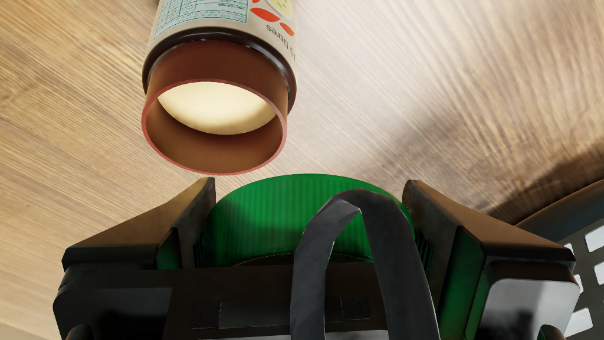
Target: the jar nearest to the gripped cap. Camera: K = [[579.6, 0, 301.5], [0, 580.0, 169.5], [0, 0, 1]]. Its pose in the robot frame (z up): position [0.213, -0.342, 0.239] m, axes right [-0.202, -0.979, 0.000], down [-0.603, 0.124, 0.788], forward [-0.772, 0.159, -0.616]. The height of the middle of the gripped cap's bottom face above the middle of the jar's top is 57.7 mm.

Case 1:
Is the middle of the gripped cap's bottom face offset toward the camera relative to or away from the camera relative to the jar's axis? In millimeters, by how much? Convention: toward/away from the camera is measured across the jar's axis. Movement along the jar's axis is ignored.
Toward, 18 mm

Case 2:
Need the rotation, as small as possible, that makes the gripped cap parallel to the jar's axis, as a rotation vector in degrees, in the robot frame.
[0, 1, 0]

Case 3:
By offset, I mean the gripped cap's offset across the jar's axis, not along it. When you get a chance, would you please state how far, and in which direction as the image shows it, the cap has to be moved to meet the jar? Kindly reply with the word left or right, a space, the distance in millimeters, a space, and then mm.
left 36 mm

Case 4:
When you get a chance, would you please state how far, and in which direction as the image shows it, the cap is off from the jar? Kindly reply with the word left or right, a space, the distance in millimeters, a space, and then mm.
right 36 mm

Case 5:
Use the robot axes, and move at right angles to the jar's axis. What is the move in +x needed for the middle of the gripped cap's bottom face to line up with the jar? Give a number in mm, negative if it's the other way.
-6

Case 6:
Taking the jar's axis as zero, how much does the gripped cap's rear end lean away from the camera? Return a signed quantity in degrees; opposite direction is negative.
1

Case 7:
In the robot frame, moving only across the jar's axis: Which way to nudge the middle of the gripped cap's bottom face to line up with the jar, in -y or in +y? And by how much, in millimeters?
+y, 40 mm

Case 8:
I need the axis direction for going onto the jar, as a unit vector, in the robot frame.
[0.00, 0.00, -1.00]

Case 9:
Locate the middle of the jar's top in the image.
(214, 131)

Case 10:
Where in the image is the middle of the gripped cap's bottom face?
(308, 234)

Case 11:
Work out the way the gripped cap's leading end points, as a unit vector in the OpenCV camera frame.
[0.00, -0.80, 0.60]

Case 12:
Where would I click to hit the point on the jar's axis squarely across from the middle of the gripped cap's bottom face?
(199, 256)

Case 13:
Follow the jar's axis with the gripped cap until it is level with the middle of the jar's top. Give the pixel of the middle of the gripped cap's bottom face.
(307, 107)

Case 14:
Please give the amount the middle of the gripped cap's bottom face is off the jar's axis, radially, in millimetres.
40 mm
